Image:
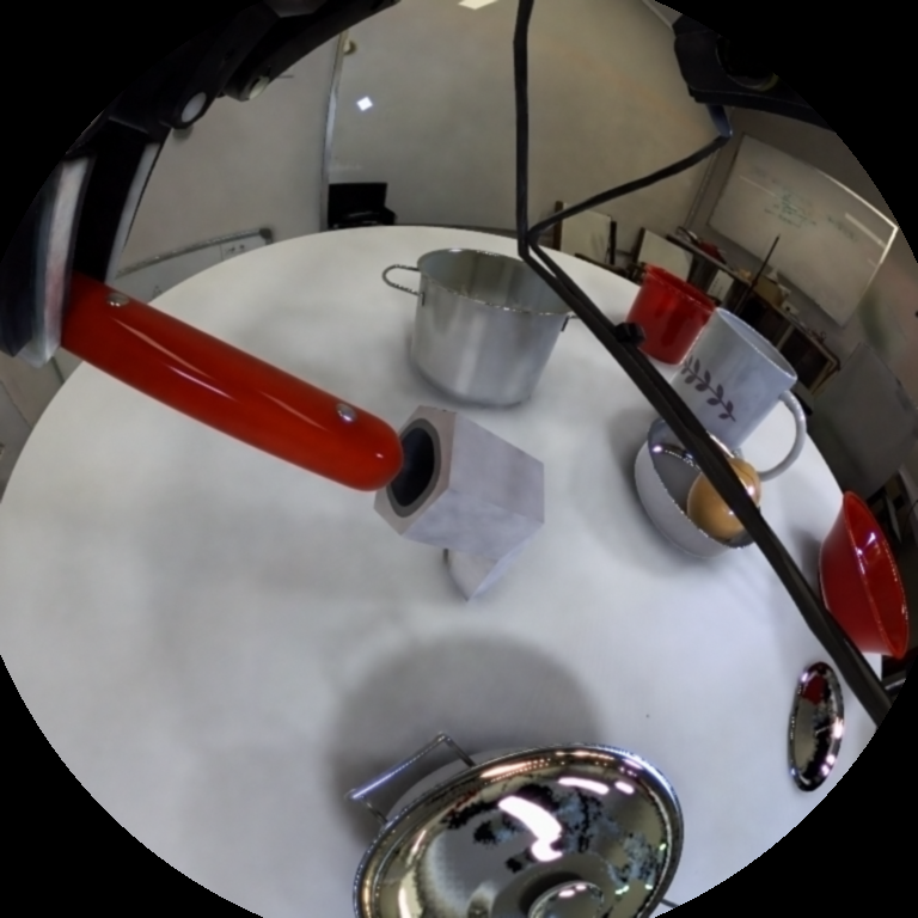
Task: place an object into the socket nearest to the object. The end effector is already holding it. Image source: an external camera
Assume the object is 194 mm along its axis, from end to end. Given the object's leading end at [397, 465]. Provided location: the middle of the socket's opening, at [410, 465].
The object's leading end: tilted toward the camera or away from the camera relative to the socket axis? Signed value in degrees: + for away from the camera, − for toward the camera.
-0.7

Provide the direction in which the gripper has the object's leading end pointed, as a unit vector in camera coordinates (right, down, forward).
[0.72, 0.35, 0.60]

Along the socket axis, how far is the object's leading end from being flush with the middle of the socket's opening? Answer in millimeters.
5.2 mm

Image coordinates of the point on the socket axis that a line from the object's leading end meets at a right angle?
[392, 457]

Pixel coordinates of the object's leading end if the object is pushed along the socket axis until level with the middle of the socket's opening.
[415, 472]

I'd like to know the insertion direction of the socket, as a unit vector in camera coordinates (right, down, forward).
[0.72, 0.34, 0.61]

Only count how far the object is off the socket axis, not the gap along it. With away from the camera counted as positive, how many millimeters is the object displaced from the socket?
-3.6 mm

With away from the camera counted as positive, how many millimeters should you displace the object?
3.6 mm

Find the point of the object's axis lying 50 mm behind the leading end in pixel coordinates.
[179, 368]
